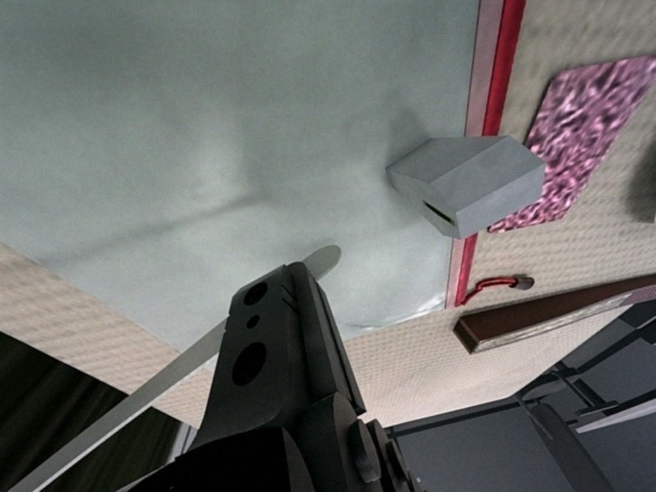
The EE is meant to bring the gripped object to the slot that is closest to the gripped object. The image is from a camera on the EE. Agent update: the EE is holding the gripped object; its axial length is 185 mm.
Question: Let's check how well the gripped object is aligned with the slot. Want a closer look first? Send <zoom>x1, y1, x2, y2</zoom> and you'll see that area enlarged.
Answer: <zoom>290, 110, 480, 300</zoom>
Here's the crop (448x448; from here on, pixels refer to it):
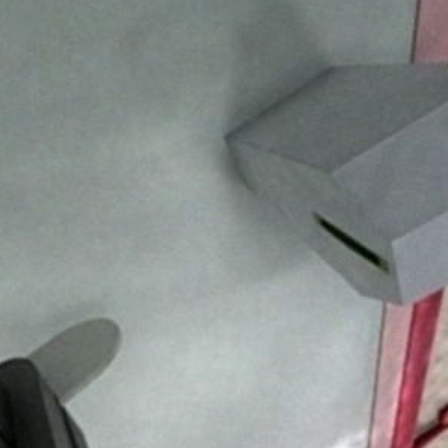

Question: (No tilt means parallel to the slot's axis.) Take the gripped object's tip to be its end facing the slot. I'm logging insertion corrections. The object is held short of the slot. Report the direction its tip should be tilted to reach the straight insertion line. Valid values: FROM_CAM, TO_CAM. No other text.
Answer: TO_CAM

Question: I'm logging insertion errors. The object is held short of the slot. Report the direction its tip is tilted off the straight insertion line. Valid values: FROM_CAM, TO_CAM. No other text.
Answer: FROM_CAM

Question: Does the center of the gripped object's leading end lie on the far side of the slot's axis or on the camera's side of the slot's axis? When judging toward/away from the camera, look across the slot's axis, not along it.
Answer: camera's side
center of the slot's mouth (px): (347, 241)
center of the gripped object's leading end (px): (116, 325)
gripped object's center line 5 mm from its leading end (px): (90, 344)
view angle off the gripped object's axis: 78°
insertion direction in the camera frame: [0.84, -0.51, -0.19]
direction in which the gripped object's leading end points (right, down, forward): [0.79, -0.59, 0.17]
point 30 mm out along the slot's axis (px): (168, 342)
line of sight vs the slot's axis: 71°
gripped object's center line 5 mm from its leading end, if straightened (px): (88, 341)
